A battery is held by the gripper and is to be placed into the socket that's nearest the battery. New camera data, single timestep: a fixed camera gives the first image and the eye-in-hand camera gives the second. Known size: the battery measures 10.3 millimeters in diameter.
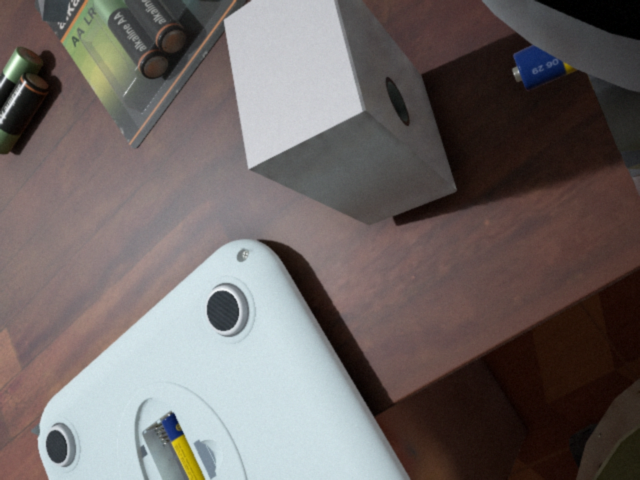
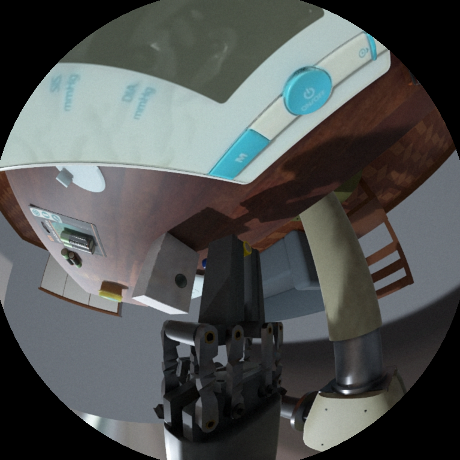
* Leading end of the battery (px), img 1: [514, 75]
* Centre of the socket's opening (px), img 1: [397, 101]
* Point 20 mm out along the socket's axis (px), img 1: [469, 66]
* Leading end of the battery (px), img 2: [204, 265]
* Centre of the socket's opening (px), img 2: [181, 280]
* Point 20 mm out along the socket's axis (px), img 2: [194, 276]
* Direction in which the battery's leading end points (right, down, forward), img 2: [-0.78, 0.40, 0.49]
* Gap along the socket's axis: 28 mm
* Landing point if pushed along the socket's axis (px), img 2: [185, 272]
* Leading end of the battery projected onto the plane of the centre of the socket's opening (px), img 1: [414, 122]
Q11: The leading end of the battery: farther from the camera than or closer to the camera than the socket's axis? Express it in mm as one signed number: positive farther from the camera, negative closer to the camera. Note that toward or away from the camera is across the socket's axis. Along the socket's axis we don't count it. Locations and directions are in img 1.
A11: 8
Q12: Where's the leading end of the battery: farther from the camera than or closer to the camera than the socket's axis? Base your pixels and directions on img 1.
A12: Farther
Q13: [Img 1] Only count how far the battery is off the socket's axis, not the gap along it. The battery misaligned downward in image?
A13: Yes
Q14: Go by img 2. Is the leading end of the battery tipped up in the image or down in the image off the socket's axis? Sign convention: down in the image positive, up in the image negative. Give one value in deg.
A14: 1
